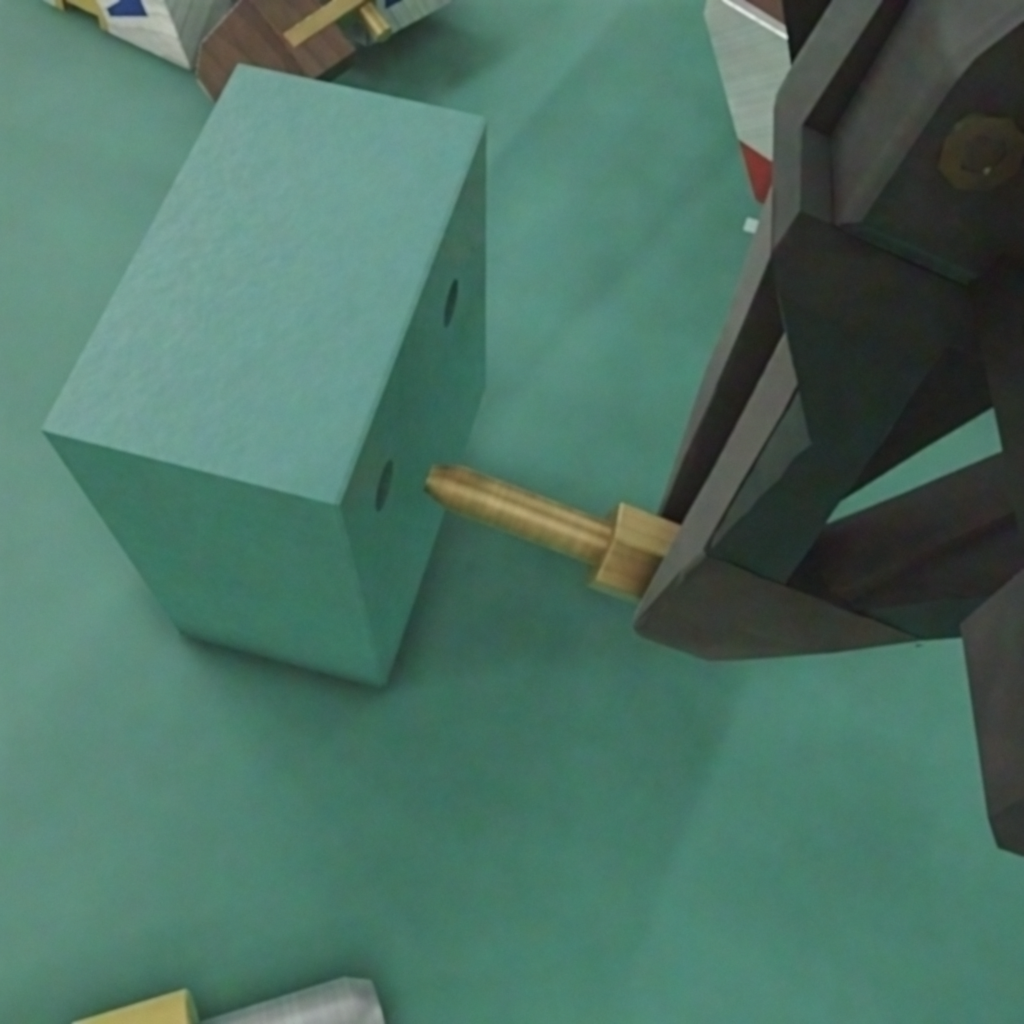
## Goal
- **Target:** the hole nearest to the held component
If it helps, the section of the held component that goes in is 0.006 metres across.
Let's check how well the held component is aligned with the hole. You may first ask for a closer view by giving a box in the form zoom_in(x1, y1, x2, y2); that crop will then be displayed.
zoom_in(300, 310, 650, 660)
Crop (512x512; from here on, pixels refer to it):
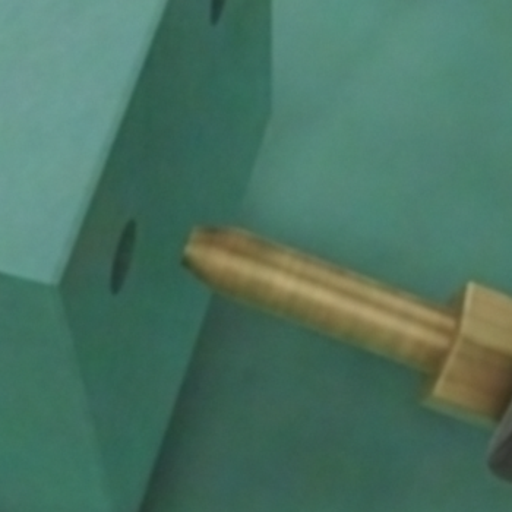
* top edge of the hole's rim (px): (133, 218)
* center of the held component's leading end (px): (186, 245)
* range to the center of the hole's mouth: 14.4 cm
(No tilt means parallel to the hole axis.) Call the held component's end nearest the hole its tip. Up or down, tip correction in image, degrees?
Down 7°
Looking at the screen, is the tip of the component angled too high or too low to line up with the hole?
Too high
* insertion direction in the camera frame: [-0.97, -0.24, 0.10]
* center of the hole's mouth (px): (123, 257)
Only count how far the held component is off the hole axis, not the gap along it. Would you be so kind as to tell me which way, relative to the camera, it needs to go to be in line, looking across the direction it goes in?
Toward the camera
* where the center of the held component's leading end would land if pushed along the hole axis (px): (133, 232)
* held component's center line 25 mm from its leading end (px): (447, 344)
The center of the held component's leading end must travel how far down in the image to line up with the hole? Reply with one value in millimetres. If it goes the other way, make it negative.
2.3
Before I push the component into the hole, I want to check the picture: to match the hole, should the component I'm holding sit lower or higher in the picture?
lower
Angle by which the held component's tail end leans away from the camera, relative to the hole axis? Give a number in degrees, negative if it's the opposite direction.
12
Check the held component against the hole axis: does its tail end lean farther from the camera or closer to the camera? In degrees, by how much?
farther, 12 degrees
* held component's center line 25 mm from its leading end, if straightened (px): (463, 314)
